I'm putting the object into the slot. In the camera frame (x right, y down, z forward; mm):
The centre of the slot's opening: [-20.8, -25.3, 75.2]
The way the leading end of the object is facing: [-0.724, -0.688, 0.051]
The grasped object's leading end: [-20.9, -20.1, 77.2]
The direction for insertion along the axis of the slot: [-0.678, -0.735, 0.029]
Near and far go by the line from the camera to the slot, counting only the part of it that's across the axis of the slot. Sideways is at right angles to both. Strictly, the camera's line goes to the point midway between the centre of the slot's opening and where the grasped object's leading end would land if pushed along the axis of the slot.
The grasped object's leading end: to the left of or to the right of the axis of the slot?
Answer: Left
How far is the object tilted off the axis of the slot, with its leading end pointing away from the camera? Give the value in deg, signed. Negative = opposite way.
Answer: 1
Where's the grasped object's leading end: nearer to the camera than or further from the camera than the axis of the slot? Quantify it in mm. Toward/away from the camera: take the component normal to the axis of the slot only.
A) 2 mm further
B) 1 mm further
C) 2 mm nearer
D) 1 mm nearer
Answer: A
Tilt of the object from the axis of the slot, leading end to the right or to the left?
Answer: Left
